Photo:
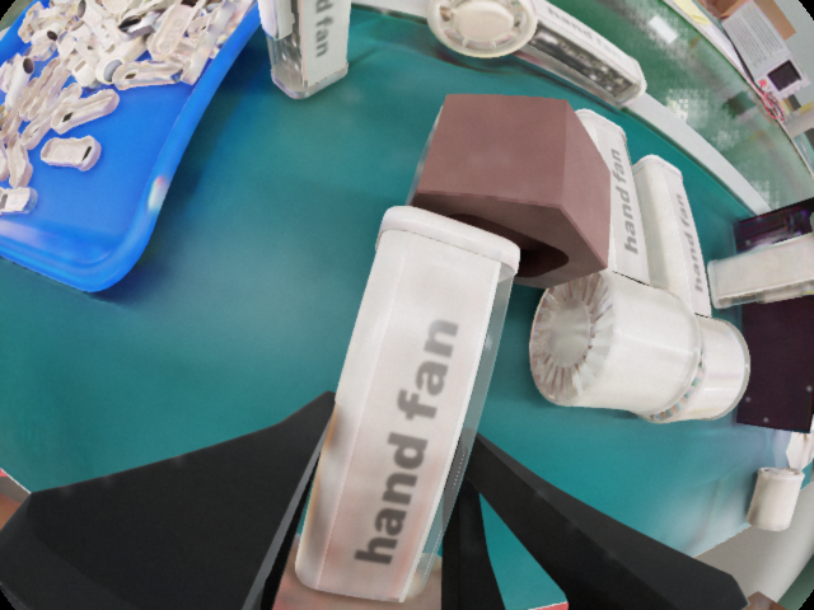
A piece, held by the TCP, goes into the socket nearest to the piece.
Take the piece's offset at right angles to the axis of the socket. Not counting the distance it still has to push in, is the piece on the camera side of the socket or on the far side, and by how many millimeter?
On the camera side, 5 mm.
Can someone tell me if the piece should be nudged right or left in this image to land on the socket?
It should be nudged right.
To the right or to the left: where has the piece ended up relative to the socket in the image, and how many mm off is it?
To the left, 14 mm
